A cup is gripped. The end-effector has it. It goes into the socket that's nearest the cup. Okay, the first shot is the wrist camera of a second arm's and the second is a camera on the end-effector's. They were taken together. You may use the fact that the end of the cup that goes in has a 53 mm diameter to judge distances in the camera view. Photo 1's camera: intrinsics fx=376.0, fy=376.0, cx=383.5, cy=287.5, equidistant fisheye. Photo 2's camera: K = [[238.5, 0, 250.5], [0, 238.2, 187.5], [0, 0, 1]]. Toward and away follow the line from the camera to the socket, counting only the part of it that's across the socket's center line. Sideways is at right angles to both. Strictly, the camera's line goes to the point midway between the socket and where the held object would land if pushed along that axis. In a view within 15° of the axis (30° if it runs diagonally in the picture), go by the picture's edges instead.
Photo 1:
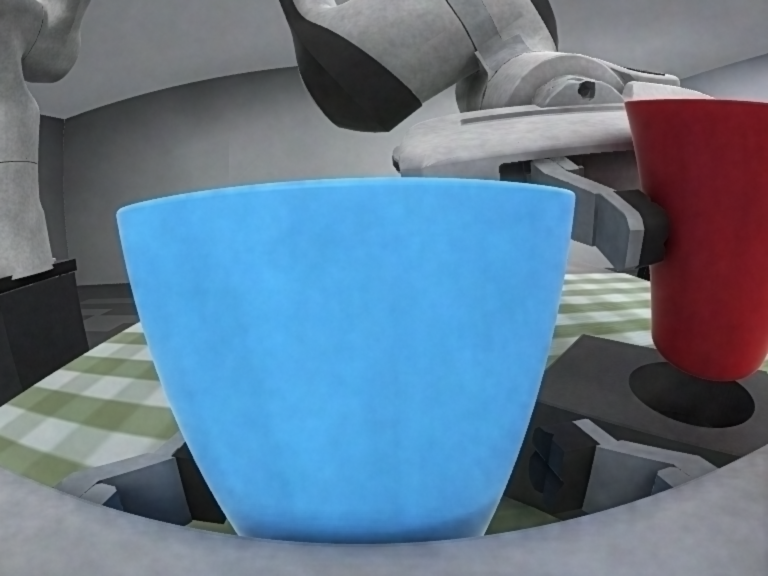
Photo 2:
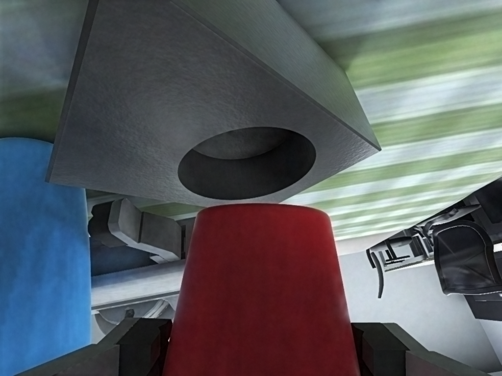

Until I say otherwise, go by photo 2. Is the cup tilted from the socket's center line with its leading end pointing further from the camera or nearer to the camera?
nearer
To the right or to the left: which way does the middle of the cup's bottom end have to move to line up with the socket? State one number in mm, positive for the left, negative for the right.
2.4
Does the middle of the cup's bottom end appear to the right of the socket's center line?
yes
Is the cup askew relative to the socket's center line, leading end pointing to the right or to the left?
right
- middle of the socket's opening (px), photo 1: (692, 390)
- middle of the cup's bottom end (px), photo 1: (708, 342)
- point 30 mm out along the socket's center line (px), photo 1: (710, 312)
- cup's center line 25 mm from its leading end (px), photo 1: (720, 279)
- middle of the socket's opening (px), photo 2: (248, 172)
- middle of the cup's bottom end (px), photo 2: (262, 214)
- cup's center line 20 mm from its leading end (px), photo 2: (261, 271)
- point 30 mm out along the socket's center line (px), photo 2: (261, 246)
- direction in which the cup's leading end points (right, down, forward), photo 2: [0.02, -0.97, 0.26]
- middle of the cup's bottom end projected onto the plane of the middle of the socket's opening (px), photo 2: (254, 171)
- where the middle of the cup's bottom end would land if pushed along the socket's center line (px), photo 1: (697, 389)
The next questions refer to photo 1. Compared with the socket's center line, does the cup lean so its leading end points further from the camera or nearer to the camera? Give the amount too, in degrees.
15° further
